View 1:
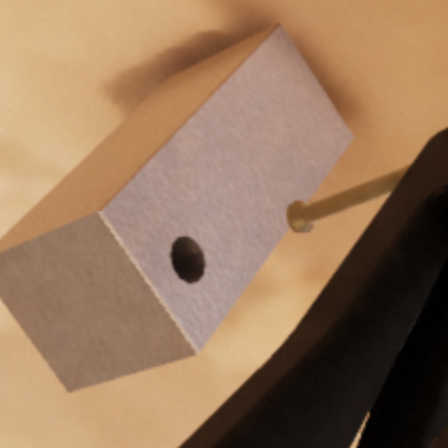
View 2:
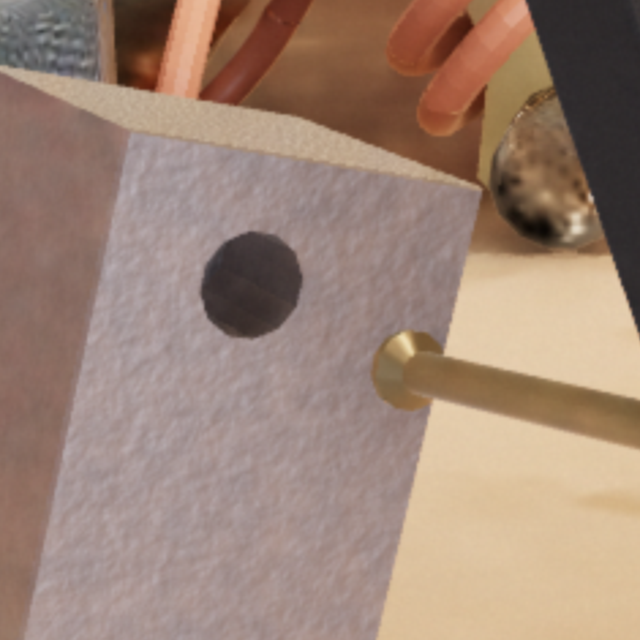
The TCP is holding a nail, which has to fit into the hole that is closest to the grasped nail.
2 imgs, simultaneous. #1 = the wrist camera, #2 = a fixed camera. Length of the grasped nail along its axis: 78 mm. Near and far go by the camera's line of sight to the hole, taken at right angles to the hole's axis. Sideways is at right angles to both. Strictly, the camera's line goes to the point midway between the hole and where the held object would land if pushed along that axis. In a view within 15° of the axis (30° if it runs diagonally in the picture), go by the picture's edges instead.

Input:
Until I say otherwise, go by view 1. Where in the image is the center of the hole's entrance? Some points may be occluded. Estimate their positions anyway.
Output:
[188, 259]

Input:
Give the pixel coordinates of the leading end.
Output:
[296, 218]

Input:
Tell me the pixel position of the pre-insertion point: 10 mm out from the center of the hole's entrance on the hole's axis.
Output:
[235, 242]

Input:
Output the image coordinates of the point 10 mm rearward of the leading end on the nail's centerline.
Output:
[344, 200]

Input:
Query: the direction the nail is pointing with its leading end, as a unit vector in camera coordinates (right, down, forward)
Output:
[-0.64, 0.36, 0.68]

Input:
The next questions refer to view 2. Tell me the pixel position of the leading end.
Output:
[401, 368]

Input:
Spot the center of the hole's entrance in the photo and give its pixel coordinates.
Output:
[251, 285]

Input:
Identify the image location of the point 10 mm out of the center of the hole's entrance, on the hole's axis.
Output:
[315, 319]

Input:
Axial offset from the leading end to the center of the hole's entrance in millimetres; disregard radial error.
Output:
22.0 mm

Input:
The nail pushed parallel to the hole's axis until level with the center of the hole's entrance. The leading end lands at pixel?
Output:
[252, 289]

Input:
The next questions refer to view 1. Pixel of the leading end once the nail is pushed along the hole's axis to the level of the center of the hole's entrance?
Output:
[188, 258]

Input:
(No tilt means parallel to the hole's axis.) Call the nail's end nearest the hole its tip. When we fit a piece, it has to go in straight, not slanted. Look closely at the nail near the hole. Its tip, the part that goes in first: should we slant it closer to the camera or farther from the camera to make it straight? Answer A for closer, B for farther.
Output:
A

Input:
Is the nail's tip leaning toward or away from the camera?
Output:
It's leaning away from the camera.

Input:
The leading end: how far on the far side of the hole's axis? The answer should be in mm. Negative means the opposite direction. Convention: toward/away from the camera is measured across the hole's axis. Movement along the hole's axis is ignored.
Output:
0.2

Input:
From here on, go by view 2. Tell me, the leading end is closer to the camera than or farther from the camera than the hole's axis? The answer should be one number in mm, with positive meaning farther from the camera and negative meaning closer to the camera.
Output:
0.2
